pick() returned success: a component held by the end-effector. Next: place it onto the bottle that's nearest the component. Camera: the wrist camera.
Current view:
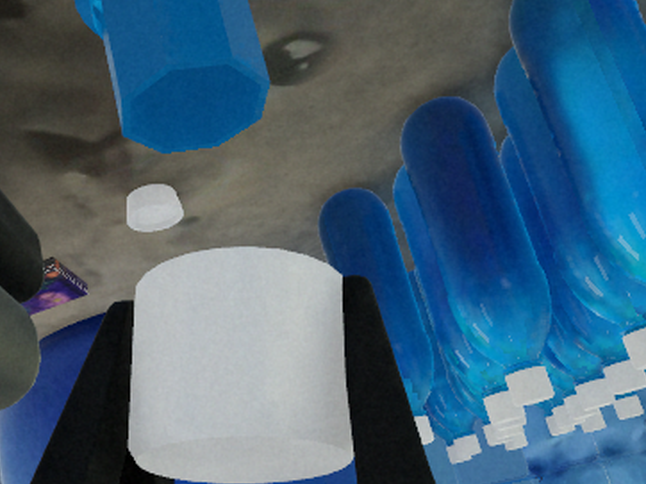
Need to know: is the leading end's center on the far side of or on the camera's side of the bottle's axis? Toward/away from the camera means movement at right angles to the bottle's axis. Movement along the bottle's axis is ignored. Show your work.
Leading end at [241, 298], bottle at [195, 109]
Gap along the axis ≈ 34.1 mm
Pushed straight on, it lands at [194, 100]
Its miss has a component of 9.0 px towards the camera
Scale that way ≈ 3.68 px/mm
Offset = 9.0 / 3.68 = 2.4 mm
=> camera's side
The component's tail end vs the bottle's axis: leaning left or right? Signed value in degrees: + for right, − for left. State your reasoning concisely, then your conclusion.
Leading end at [241, 298]
20 mm back along its center line: [243, 433]
If it were straight, that would be at [273, 433]
The difference has a component of 29.1 px left
At about 7.37 px/mm, that's 29.1 / 7.37 = 3.9 mm
Its tail end leans asin(3.9 / 20) = 11° that way, so its leading end points right
=> -11
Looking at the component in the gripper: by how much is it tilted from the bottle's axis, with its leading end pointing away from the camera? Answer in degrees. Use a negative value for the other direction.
6
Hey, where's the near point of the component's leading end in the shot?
[232, 246]
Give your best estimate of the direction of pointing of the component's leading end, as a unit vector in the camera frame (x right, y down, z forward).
[-0.01, -0.92, 0.38]
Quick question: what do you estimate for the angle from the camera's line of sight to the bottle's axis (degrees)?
56°
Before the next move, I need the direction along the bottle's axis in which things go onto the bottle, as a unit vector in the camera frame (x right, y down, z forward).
[-0.21, -0.93, 0.29]
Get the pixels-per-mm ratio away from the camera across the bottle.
3.6
